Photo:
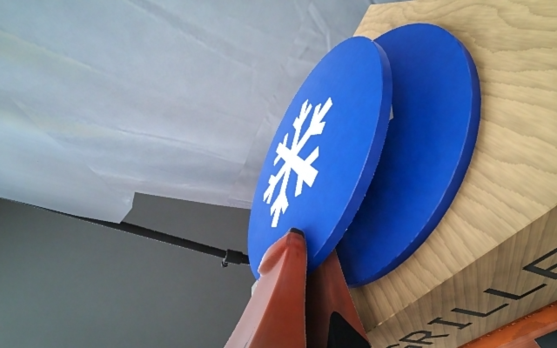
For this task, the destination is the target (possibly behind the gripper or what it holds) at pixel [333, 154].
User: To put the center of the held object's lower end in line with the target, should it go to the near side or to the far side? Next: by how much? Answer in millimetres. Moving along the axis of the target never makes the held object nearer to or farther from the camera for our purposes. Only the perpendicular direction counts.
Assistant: near side, 10 mm
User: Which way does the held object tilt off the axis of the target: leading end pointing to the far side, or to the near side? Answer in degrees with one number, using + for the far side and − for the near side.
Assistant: -1
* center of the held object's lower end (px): [297, 161]
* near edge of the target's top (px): [448, 187]
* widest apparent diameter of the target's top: 287 px
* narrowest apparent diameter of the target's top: 155 px
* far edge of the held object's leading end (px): [274, 148]
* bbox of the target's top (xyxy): [281, 22, 472, 288]
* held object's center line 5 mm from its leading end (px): [290, 158]
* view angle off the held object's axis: 70°
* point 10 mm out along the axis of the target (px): [320, 148]
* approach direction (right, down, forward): [0.90, 0.31, 0.30]
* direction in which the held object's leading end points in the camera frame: [0.90, 0.33, 0.28]
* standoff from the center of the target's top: 16 mm
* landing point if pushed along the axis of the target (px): [319, 169]
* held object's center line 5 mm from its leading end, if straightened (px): [290, 158]
